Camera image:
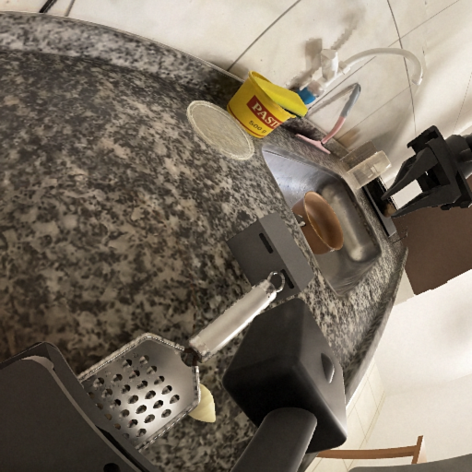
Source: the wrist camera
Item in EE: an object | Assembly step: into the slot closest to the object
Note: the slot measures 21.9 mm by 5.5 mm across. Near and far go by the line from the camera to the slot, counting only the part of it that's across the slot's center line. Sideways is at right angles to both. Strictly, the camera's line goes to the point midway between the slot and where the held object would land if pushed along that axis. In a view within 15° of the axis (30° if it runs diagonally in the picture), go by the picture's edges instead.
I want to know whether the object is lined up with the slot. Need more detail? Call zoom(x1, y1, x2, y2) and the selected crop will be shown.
zoom(230, 230, 330, 330)
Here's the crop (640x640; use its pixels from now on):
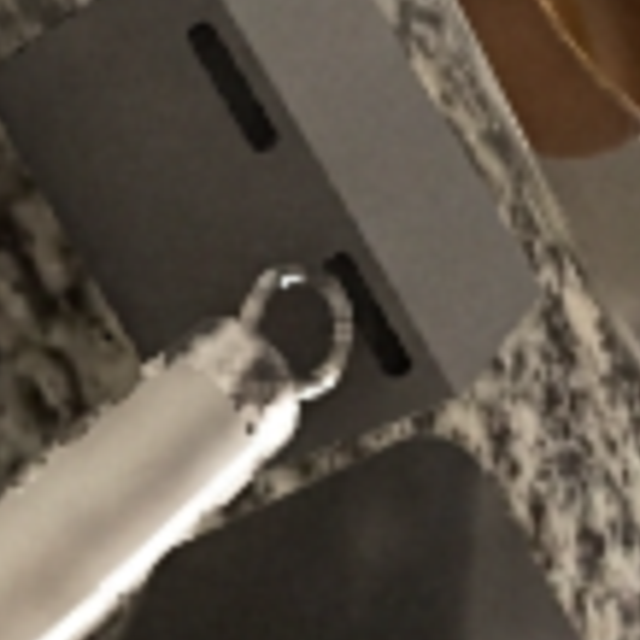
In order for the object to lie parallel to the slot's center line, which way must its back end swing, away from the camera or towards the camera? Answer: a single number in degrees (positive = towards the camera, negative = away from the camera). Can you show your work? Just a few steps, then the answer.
If it were straight, the object would be seen about 36° from end-on
It's seen about 44° from end-on
Its back end leans 44 - 36 = 8° away from the camera, so its leading end points towards the camera
So: 8
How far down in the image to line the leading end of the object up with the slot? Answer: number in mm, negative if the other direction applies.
5.7
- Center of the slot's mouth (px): (367, 315)
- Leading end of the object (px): (340, 289)
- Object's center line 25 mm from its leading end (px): (248, 376)
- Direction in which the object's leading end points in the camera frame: [0.64, -0.37, 0.67]
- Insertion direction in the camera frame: [0.58, -0.27, 0.77]
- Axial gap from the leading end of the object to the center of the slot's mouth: 0.2 mm
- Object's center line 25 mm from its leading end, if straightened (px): (262, 362)
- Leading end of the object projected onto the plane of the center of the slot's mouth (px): (341, 288)
